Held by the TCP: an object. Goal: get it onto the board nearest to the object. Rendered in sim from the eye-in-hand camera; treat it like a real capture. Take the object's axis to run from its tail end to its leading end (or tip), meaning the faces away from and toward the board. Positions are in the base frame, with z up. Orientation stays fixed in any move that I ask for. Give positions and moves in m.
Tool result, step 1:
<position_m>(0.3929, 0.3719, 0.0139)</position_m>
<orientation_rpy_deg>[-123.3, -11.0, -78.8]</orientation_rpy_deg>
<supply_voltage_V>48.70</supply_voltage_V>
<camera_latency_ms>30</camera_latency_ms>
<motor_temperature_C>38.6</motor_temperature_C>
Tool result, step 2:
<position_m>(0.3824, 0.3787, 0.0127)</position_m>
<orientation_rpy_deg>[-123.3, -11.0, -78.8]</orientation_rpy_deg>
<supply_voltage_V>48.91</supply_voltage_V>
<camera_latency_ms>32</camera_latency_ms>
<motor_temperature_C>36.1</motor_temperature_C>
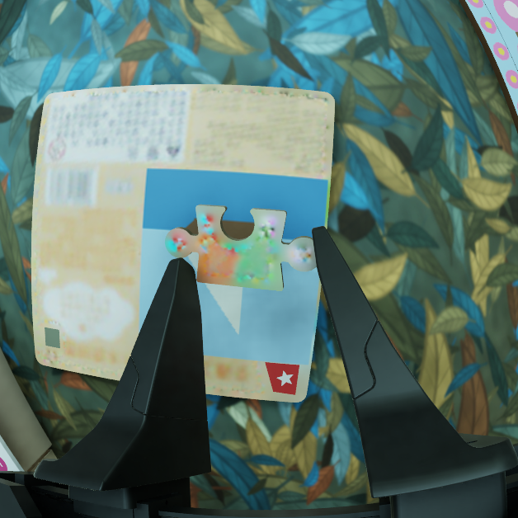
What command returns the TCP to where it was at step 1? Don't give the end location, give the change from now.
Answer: (0.0105, -0.0068, 0.0012)
